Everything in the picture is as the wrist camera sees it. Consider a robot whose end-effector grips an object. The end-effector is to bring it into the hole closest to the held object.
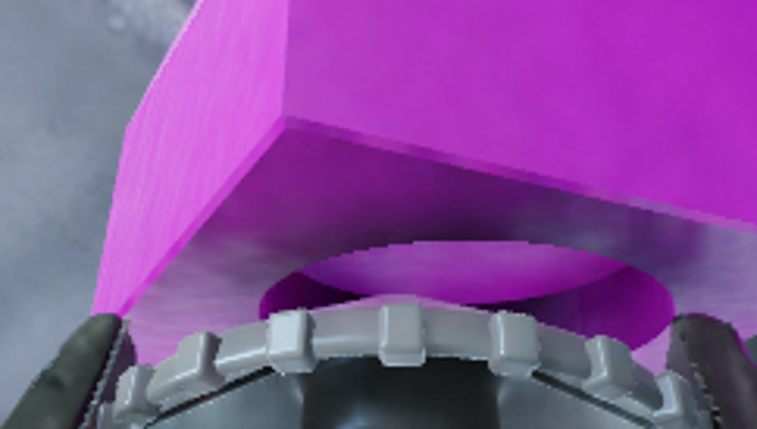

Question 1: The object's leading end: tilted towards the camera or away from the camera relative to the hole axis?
away

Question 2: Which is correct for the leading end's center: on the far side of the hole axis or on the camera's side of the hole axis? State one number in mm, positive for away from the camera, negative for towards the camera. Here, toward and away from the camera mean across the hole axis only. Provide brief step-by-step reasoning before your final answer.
Leading end at [398, 322], hole at [462, 320]
Gap along the axis ≈ 3.1 mm
Pushed straight in, it lands at [397, 289]
Its miss has a component of 31.8 px towards the camera
Scale that way ≈ 3.34 px/mm
Offset = 31.8 / 3.34 = 9.5 mm
Answer: -9.5

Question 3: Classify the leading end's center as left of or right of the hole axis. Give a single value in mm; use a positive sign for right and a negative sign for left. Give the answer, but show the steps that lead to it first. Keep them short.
Leading end at [398, 322], hole at [462, 320]
Gap along the axis ≈ 3.1 mm
Pushed straight in, it lands at [397, 289]
Its miss has a component of 63.7 px left
Scale that way ≈ 9.69 px/mm
Offset = 63.7 / 9.69 = 6.6 mm
Answer: -6.6

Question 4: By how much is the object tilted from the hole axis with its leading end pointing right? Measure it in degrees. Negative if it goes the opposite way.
0

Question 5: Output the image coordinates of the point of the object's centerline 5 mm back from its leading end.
[399, 375]

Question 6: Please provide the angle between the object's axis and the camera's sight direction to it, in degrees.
64

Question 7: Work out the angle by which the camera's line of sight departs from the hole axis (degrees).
72

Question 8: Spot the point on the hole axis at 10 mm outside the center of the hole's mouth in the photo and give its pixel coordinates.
[469, 426]
